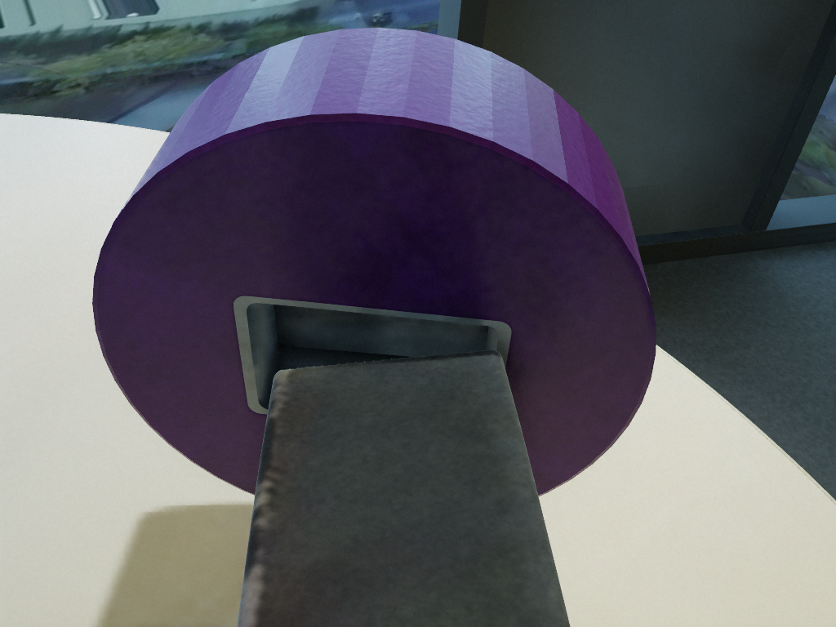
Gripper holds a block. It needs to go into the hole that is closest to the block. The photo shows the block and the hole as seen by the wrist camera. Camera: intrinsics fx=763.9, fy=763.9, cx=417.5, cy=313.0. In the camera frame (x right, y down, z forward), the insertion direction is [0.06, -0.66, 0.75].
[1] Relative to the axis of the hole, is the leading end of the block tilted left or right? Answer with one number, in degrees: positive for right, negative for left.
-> -6
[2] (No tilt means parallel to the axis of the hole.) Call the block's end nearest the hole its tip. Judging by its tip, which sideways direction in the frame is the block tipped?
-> Left
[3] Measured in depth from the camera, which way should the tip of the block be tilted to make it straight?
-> Toward the camera
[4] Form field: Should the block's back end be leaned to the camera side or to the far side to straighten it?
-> The back end should be leaned 7° to the far side.
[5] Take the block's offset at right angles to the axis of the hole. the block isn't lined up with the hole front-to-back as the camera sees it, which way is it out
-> back, away from the camera
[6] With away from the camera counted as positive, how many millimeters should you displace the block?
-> -1 mm
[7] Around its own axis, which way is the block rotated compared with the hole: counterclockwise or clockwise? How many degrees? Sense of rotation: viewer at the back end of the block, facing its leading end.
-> 9° counterclockwise
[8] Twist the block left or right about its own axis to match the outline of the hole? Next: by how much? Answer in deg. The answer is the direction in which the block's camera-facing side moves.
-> 9° right
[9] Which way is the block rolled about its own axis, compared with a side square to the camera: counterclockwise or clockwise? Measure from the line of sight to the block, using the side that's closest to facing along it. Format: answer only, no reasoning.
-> counterclockwise
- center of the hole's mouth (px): [372, 369]
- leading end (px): [393, 402]
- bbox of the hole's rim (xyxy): [245, 302, 502, 428]
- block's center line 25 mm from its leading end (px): [397, 486]
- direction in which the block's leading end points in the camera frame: [-0.06, -0.57, 0.82]
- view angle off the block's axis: 42°
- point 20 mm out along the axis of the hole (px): [361, 436]
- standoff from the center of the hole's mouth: 0.8 cm
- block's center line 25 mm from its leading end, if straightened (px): [382, 495]
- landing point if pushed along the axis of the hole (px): [396, 376]
